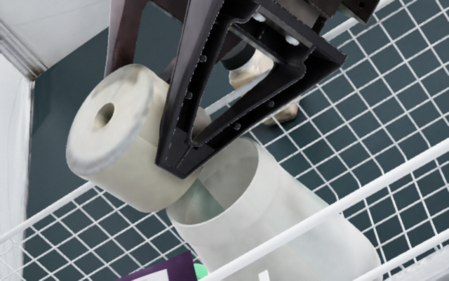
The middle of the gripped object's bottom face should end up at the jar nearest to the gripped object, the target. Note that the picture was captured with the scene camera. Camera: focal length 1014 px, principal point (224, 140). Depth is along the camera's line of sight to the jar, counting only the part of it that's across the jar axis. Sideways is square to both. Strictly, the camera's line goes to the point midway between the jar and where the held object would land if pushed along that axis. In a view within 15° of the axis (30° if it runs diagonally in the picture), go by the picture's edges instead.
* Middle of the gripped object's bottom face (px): (168, 158)
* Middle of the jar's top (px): (212, 179)
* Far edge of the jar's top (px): (190, 157)
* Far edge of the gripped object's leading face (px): (147, 134)
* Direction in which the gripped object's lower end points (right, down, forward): [0.67, 0.47, 0.57]
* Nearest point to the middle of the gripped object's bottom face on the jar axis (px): (203, 170)
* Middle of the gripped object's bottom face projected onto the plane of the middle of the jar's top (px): (176, 166)
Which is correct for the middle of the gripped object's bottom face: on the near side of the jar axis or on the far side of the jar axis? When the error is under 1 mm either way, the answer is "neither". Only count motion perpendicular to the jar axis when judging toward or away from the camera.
Far side
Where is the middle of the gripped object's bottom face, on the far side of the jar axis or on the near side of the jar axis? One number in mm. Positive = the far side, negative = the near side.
24.9
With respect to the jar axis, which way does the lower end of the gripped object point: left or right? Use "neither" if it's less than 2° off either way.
Right
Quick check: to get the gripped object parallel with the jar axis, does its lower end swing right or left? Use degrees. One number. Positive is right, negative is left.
-11
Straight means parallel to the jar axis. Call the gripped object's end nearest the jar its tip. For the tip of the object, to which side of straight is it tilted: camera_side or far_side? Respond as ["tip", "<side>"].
["tip", "far_side"]
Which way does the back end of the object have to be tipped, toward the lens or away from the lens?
Away from the lens
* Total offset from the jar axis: 25.8 mm
